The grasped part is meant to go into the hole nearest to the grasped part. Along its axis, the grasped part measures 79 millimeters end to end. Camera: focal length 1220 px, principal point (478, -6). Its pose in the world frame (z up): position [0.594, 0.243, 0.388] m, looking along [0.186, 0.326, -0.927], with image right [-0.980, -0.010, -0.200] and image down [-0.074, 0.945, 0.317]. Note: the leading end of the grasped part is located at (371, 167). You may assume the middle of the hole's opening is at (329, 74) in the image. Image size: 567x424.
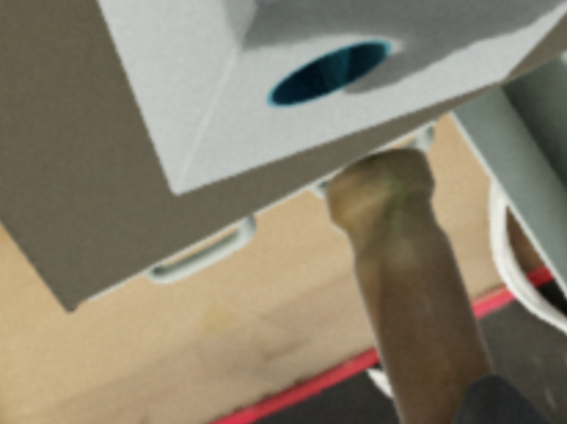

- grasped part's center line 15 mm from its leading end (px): (413, 276)
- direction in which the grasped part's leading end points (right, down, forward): [-0.37, -0.83, 0.41]
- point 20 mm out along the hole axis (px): (394, 224)
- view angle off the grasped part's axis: 71°
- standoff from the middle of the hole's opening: 10.9 mm
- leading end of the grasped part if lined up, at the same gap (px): (364, 154)
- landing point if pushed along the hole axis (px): (337, 90)

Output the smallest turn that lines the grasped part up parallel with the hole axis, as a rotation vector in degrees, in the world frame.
[-7, -4, -1]

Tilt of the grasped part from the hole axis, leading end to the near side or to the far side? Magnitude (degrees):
8° to the far side

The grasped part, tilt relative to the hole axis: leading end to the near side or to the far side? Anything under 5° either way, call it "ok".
far side

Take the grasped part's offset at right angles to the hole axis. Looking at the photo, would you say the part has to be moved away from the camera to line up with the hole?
No

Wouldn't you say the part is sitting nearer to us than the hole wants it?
No

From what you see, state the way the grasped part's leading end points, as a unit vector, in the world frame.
[0.51, -0.65, -0.57]

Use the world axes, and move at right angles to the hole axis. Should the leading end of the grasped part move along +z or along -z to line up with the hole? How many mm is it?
7.0 mm +z

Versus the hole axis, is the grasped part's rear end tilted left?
yes
